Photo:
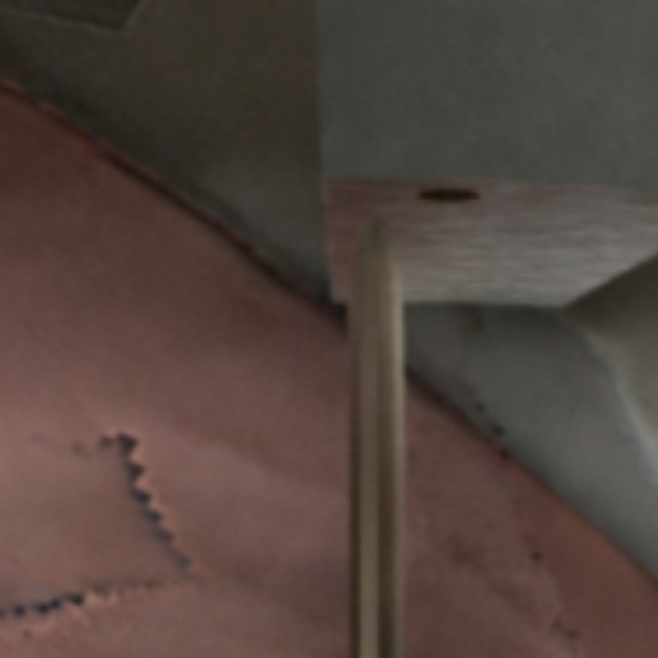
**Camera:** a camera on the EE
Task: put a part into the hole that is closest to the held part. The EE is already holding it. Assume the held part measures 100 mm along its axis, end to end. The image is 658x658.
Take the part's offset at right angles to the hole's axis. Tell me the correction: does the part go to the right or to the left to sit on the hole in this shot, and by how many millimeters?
To the right, 5.5 millimeters

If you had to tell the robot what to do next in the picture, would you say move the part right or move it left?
I'd say move it right.

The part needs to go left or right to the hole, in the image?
Right

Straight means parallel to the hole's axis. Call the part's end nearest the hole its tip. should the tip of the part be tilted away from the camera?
no
